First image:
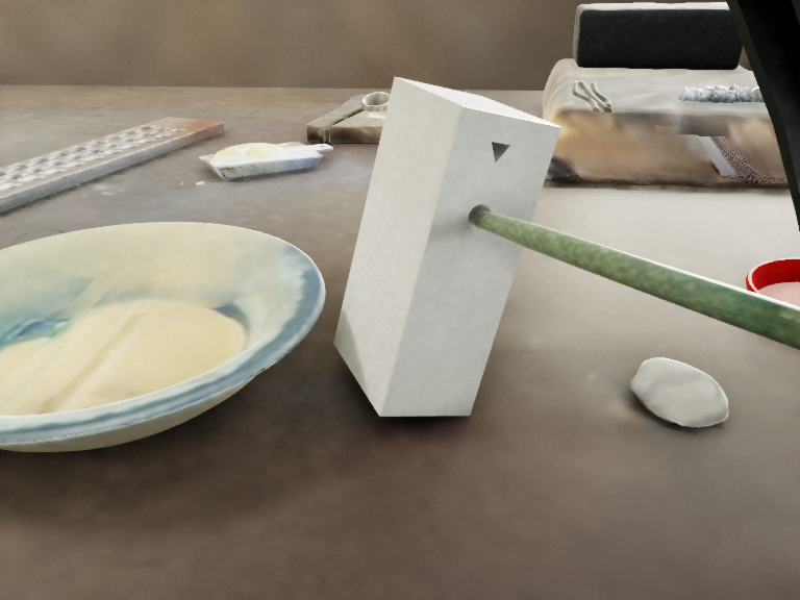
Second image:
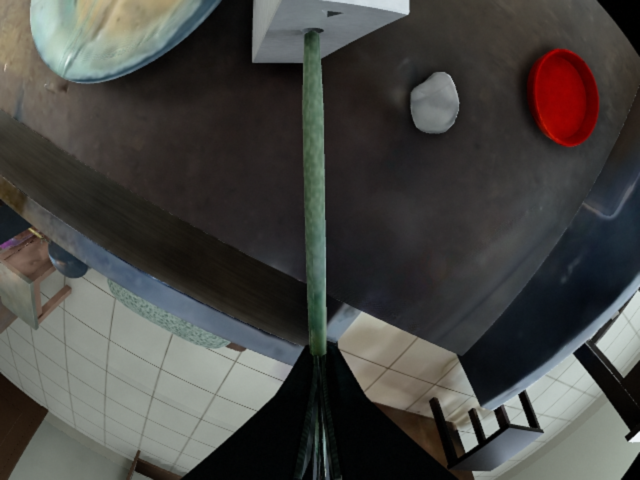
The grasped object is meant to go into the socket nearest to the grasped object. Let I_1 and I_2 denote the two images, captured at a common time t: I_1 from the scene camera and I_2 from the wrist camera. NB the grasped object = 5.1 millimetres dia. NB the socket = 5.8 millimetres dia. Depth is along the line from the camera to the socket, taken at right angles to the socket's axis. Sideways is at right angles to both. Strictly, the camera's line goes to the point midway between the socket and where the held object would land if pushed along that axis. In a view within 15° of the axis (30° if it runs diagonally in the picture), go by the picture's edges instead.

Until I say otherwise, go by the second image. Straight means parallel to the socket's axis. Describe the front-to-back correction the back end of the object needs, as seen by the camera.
Leaning away from the camera
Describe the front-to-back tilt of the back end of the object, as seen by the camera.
Leaning toward the camera
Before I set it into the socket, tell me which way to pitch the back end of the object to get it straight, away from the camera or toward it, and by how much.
Away from the camera by 9°
